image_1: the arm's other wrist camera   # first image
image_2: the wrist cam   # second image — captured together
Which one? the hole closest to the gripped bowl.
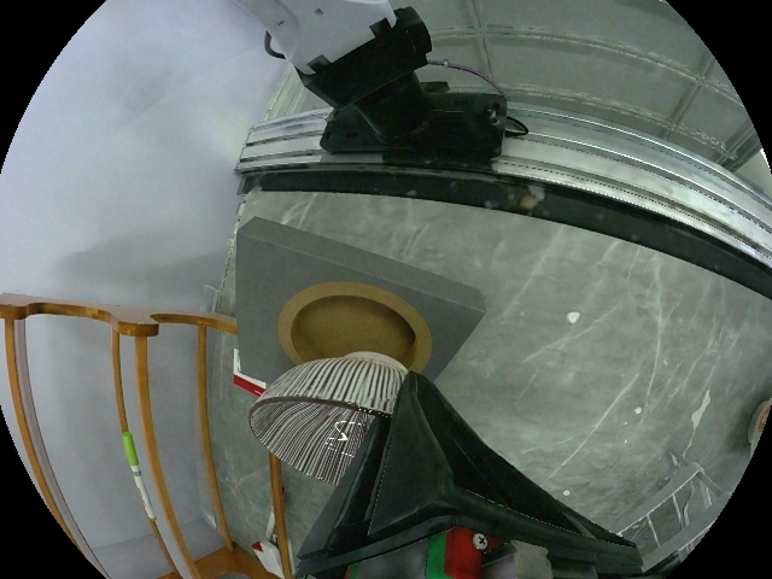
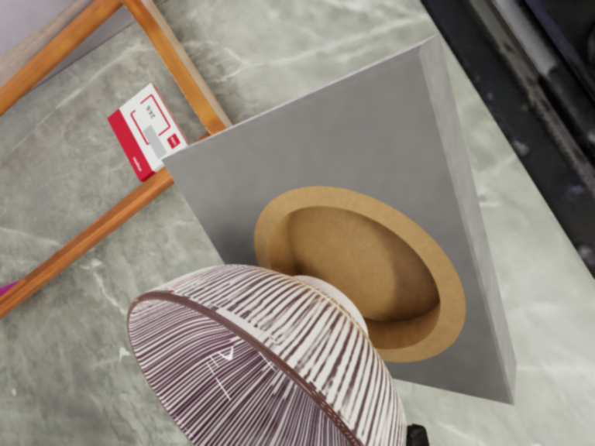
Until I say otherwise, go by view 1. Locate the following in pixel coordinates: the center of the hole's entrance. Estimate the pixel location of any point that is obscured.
(352,347)
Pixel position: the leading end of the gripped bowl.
(373,377)
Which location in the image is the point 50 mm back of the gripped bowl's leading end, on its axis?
(354,447)
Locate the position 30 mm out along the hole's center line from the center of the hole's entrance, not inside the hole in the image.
(343,389)
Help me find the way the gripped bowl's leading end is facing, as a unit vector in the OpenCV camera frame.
[0.16, -0.53, 0.83]
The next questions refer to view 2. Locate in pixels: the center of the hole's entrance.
(343,284)
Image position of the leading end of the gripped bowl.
(319,318)
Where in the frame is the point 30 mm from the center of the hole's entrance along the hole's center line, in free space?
(309,340)
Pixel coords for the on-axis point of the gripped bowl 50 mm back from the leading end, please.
(252,408)
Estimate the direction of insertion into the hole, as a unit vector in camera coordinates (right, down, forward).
[0.50, -0.53, 0.68]
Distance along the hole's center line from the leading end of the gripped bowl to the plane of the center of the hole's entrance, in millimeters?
2.9 mm
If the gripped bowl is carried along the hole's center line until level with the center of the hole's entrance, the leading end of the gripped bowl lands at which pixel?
(322,314)
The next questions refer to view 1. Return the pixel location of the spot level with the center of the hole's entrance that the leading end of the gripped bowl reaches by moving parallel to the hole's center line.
(373,374)
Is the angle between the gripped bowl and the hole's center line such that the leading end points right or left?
Right
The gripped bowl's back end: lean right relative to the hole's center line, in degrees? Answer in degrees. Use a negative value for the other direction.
-6
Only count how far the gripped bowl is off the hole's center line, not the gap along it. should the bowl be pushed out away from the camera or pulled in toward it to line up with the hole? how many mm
pulled in toward the camera, 22.6 mm
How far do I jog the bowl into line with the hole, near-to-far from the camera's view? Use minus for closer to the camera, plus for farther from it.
-22.6 mm
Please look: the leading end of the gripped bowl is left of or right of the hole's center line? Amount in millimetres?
Right, 15.3 mm
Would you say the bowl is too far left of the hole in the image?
No
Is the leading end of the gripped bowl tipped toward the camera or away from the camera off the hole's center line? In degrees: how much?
Away, 2°
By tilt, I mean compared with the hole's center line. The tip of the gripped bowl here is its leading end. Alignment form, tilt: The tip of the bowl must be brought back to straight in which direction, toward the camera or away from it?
The tip must be brought back 2° toward the camera.
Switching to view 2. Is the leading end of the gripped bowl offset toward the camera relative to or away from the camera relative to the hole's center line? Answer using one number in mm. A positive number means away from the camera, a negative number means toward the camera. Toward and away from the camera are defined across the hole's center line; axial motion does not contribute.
27.3
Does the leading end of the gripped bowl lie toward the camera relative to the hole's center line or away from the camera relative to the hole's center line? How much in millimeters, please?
Away, 27.3 mm
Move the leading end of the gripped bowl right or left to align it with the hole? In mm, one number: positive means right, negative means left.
1.0
